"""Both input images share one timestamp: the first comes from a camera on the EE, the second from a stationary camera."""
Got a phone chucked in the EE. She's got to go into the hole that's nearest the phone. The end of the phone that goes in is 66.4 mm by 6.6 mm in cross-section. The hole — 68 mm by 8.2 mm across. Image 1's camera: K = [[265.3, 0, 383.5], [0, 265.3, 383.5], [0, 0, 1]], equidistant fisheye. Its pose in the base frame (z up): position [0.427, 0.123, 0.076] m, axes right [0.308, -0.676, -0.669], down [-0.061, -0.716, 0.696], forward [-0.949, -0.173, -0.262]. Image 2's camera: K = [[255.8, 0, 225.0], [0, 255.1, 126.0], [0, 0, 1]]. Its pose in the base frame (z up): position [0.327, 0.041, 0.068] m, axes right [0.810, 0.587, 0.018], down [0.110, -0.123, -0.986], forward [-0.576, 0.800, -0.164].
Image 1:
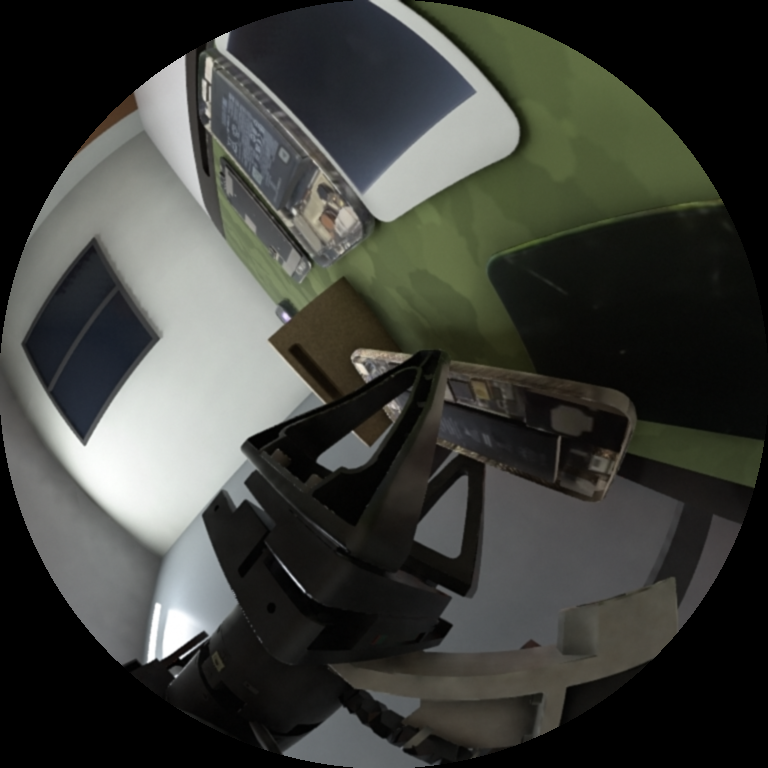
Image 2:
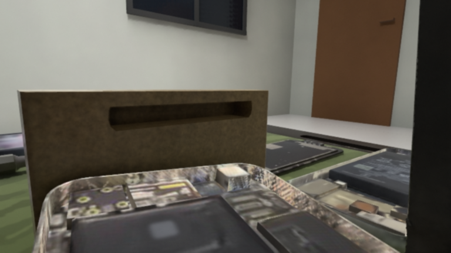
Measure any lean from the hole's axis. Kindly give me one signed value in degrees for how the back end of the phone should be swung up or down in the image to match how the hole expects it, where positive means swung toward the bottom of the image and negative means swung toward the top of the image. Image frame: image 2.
-10°
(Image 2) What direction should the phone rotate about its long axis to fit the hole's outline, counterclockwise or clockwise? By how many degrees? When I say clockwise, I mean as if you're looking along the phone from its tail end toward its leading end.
counterclockwise, 3°
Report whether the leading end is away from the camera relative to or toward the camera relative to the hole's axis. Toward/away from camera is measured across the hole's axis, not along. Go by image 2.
toward
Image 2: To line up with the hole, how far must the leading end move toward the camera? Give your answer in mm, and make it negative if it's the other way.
-11.6
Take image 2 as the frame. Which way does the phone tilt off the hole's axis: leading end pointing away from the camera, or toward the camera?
away
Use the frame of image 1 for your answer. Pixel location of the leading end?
x=375, y=389
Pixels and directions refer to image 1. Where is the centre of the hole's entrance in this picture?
x=327, y=384
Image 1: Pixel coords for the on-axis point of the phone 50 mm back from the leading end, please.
x=436, y=409
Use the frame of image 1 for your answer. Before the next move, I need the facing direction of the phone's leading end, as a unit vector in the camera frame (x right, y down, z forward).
[-0.63, -0.18, 0.76]
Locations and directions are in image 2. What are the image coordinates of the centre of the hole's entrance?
x=195, y=113
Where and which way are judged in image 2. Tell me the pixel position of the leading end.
x=170, y=176
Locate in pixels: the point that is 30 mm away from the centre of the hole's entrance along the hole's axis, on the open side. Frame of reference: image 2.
x=247, y=122
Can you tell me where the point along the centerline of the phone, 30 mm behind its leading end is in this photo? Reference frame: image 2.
x=210, y=231
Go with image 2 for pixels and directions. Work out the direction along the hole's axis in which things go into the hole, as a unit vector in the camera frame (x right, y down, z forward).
[-0.66, -0.14, 0.74]
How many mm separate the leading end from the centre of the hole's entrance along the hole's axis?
15.5 mm
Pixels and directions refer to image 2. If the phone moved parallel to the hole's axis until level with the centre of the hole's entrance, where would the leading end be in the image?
x=149, y=165
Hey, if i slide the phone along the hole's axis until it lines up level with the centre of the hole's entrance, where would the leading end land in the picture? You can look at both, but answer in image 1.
x=366, y=387
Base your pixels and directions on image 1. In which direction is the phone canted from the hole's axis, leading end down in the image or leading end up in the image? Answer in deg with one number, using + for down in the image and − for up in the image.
-1
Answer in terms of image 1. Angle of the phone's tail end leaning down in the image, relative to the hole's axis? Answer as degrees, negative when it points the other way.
1
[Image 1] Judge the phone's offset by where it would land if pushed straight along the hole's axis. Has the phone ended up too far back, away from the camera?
Yes
